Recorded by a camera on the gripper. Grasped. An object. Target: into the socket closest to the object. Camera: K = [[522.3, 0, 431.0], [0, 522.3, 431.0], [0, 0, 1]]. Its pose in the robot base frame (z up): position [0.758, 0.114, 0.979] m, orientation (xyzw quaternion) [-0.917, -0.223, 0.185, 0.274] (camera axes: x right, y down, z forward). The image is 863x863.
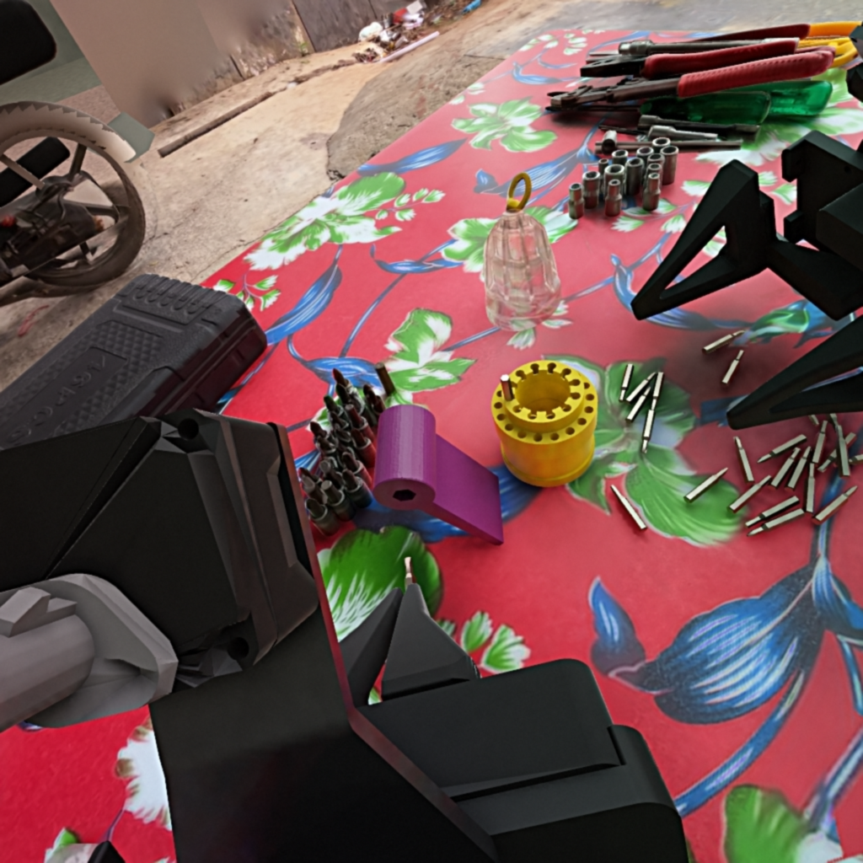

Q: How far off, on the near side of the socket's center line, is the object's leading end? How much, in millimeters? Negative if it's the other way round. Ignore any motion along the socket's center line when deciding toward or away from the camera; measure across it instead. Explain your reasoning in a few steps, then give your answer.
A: Leading end at (407, 557), socket at (404, 495)
Gap along the axis ≈ 29.2 mm
Pushed straight in, it lands at (409, 491)
Its miss has a component of 4.1 px to the near side
Scale that way ≈ 1.2 px/mm
Offset = 4.1 / 1.2 = 3.4 mm
Answer: 3.4
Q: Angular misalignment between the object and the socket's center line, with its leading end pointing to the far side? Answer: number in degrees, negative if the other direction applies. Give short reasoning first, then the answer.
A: Leading end at (407, 557)
10 mm back along its center line: (410, 582)
If it were straight, that would be at (406, 583)
The difference has a component of 0.9 px to the near side
At about 0.99 px/mm, that's 0.9 / 0.99 = 0.9 mm
Its back end leans asin(0.9 / 10) = 5° that way, so its leading end points to the far side
Answer: 5
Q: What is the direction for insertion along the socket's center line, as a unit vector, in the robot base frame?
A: [-0.52, 0.86, 0.00]
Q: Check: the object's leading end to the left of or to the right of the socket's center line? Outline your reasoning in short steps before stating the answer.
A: Leading end at (407, 557), socket at (404, 495)
Gap along the axis ≈ 29.2 mm
Pushed straight in, it lands at (409, 491)
Its miss has a component of 5.4 px right
Scale that way ≈ 2.39 px/mm
Offset = 5.4 / 2.39 = 2.3 mm
Answer: Right
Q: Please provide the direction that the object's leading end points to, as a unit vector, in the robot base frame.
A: [-0.65, 0.76, -0.05]
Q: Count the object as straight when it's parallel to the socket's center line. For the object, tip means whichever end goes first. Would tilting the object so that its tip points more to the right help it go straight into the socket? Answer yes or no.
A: yes
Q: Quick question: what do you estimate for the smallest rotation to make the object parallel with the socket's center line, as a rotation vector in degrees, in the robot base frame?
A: [3, 2, -9]
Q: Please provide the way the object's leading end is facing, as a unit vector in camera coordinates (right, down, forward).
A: [-0.14, -0.74, 0.66]
